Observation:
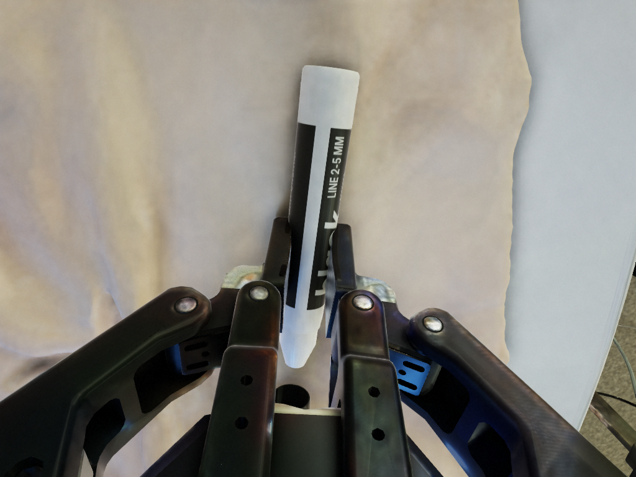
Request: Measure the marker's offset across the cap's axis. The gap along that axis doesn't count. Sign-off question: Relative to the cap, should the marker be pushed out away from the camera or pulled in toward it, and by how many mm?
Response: In toward the camera, 1.5 mm
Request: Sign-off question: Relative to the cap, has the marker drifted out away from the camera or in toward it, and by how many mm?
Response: Out away from the camera, 1.5 mm
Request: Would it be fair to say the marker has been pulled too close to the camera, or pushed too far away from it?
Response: pushed
